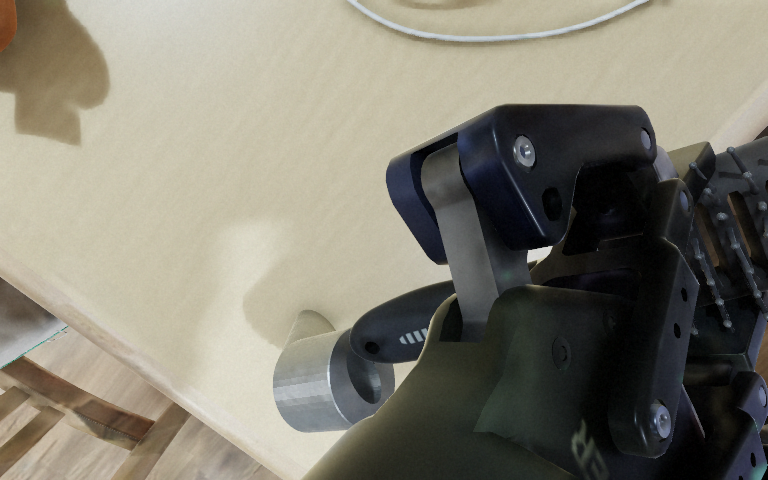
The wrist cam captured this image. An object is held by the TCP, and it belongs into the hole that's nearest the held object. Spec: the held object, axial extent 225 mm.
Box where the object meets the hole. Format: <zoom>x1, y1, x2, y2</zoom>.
<zoom>280, 250, 460, 430</zoom>
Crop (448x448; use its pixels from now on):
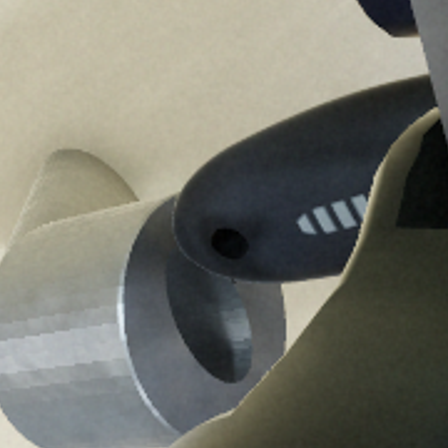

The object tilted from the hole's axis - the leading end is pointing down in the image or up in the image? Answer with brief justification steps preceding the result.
Leading end at (179, 240)
30 mm back along its center line: (321, 195)
If it were straight, that would be at (311, 212)
The difference has a component of 16.6 px up in the image
At about 6.11 px/mm, that's 16.6 / 6.11 = 2.7 mm
Its back end leans asin(2.7 / 30) = 5° that way, so its leading end points down in the image
So: down

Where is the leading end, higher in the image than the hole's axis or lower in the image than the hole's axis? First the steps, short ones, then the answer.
Leading end at (179, 240), hole at (210, 312)
Gap along the axis ≈ 2.6 mm
Pushed straight in, it lands at (169, 242)
Its miss has a component of 76.7 px up in the image
Scale that way ≈ 5.65 px/mm
Offset = 76.7 / 5.65 = 13.6 mm
So: higher

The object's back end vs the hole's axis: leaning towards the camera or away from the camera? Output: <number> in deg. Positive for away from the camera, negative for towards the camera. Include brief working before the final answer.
If it were straight, the object would be seen about 48° from end-on
It's seen about 56° from end-on
Its back end leans 56 - 48 = 8° away from the camera, so its leading end points towards the camera
So: 8

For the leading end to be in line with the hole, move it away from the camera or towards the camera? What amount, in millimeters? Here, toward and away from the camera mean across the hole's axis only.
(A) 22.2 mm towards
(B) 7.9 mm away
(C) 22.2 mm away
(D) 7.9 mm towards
B

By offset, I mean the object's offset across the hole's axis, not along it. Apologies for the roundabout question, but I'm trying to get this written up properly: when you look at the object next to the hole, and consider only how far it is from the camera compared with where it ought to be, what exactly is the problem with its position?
It's too close to the camera
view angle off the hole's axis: 48 degrees
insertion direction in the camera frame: [-0.76, 0.28, 0.58]
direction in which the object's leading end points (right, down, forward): [-0.82, 0.35, 0.45]
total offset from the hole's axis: 15.7 mm
